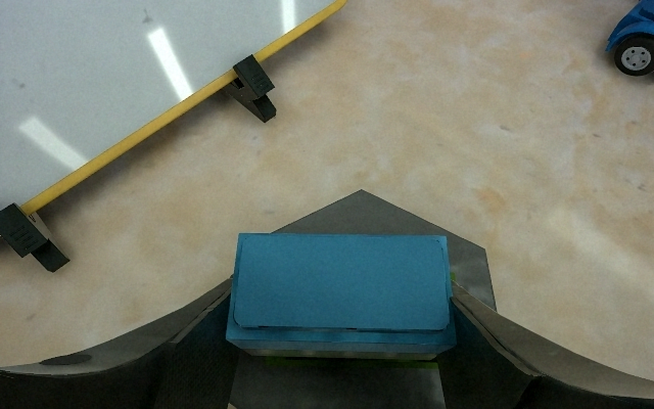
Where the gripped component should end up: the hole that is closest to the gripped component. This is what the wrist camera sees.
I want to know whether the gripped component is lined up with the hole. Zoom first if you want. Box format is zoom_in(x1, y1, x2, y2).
zoom_in(110, 29, 490, 409)
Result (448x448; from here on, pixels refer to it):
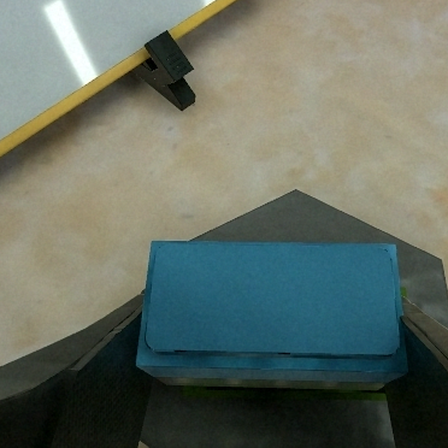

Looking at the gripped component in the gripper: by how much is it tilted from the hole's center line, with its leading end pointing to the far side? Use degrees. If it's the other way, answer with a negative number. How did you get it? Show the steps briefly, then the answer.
Leading end at (271, 334)
30 mm back along its center line: (271, 310)
If it were straight, that would be at (272, 300)
The difference has a component of 9.9 px to the near side
At about 3.65 px/mm, that's 9.9 / 3.65 = 2.7 mm
Its top leans asin(2.7 / 30) = 5° that way, so its leading end points to the far side
Answer: 5

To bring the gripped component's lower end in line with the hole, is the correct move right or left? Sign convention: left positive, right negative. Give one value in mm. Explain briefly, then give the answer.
Leading end at (271, 334), hole at (299, 339)
Gap along the axis ≈ 4.9 mm
Pushed straight in, it lands at (271, 339)
Its miss has a component of 28.2 px left
Scale that way ≈ 3.11 px/mm
Offset = 28.2 / 3.11 = 9.1 mm
Answer: -9.1

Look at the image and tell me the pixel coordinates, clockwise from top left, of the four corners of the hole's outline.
(204, 290), (394, 292), (407, 393), (196, 389)

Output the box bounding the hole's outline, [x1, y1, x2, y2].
[196, 290, 407, 393]

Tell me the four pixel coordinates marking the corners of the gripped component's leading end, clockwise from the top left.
(176, 283), (369, 287), (377, 390), (166, 385)

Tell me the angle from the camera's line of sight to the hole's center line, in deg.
17
